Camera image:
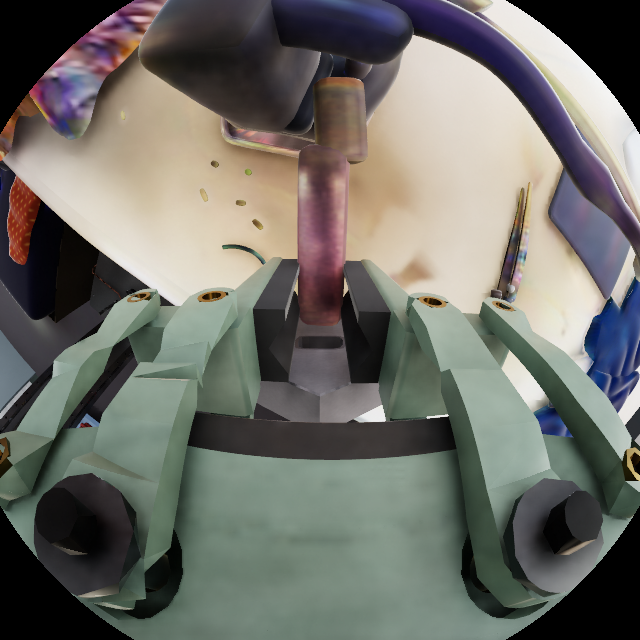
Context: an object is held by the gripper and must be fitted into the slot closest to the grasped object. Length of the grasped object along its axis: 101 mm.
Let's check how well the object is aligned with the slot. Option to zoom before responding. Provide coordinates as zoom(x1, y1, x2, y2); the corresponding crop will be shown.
zoom(220, 130, 460, 370)
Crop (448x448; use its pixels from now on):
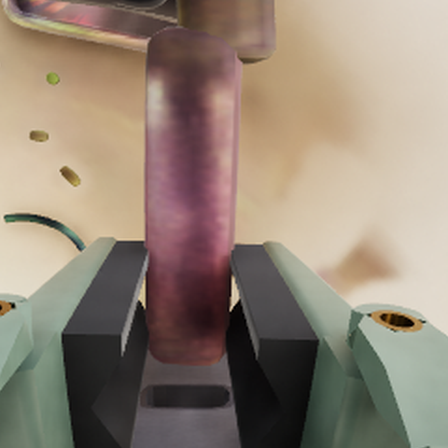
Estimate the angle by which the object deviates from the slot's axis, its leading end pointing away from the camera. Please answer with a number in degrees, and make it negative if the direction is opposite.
0
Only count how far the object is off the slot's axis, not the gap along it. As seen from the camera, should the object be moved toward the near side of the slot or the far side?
near
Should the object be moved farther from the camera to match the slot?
No
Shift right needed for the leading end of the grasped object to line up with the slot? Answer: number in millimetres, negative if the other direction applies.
-0.3
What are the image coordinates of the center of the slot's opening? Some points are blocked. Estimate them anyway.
x=187, y=396
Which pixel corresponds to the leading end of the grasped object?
x=189, y=361
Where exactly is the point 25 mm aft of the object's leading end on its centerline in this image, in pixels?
x=190, y=256
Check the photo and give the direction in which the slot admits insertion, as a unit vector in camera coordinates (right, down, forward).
[0.00, 0.89, 0.46]
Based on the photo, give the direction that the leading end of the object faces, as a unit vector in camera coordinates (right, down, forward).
[-0.01, 0.89, 0.46]
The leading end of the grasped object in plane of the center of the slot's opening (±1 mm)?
No
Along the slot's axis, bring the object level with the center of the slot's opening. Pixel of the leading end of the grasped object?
x=189, y=385
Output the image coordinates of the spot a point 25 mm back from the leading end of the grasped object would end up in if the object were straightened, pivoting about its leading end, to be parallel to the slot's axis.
x=190, y=256
